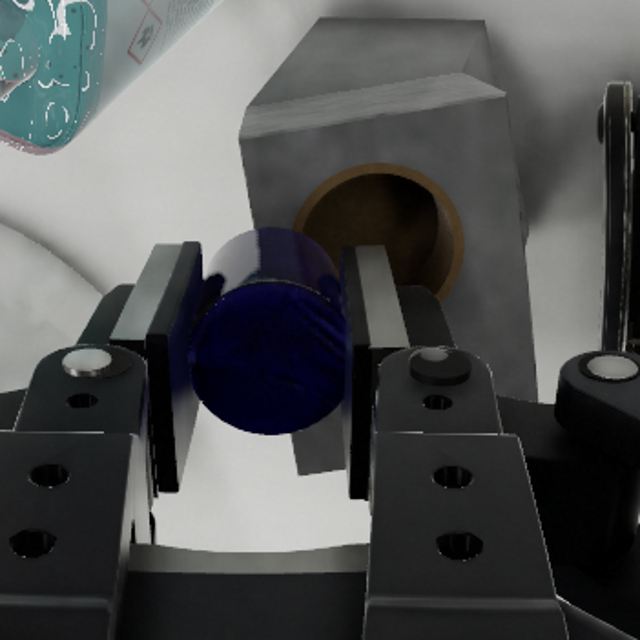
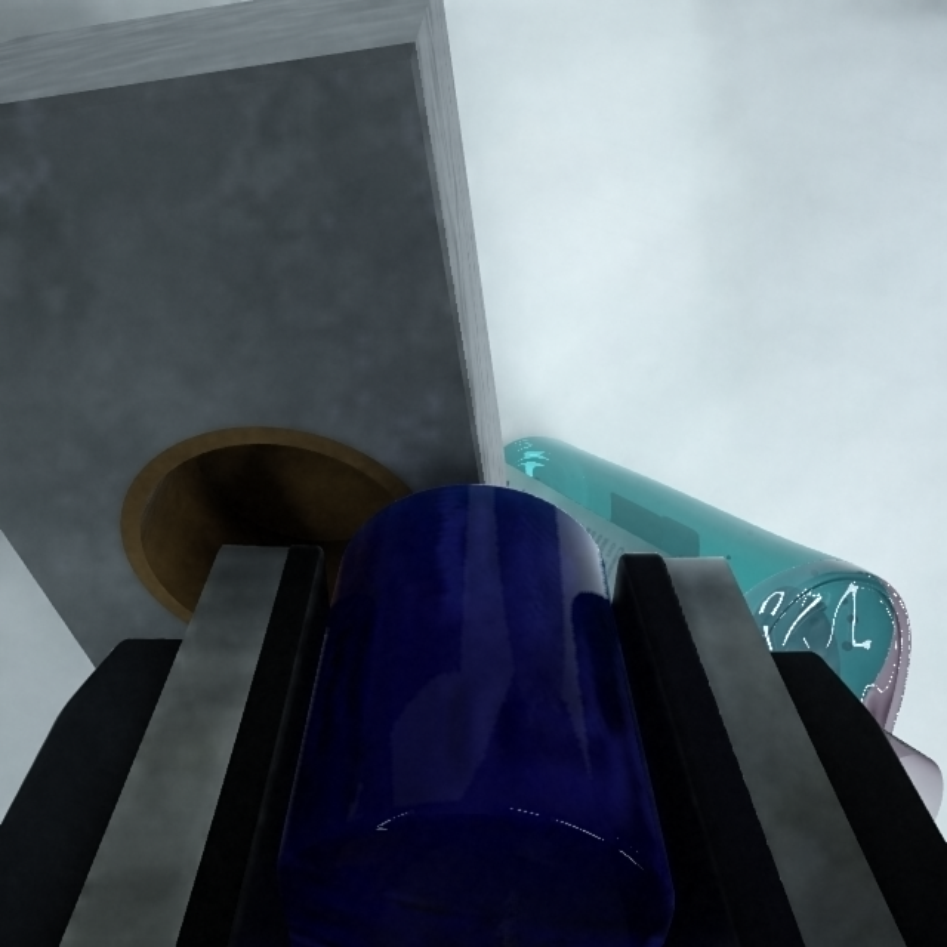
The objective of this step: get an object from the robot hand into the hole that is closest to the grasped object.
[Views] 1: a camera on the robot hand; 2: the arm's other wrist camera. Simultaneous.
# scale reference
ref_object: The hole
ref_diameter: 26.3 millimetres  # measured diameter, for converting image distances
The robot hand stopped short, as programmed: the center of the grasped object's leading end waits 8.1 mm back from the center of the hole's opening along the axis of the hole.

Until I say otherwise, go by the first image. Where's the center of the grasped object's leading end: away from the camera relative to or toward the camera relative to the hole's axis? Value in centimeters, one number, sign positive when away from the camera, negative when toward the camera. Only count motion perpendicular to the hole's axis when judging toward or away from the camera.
0.17

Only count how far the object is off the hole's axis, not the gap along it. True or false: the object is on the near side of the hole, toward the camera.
False

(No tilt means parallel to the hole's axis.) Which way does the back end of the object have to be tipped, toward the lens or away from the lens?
Toward the lens

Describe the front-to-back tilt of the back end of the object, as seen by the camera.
Leaning away from the camera

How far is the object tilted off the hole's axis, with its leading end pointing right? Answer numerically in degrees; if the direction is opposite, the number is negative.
0
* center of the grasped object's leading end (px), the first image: (271, 292)
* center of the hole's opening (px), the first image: (377, 250)
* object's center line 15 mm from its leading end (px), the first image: (271, 328)
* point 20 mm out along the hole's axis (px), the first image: (391, 286)
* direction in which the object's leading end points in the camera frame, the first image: [0.01, -0.18, 0.98]
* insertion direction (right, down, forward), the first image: [0.01, -0.13, 0.99]
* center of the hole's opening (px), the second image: (283, 556)
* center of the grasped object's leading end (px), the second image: (472, 589)
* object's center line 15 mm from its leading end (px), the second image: (470, 745)
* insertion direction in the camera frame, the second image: [0.00, -0.62, 0.79]
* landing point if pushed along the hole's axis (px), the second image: (472, 523)
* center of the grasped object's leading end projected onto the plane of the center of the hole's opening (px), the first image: (271, 277)

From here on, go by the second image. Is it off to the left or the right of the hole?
right

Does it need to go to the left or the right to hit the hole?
left
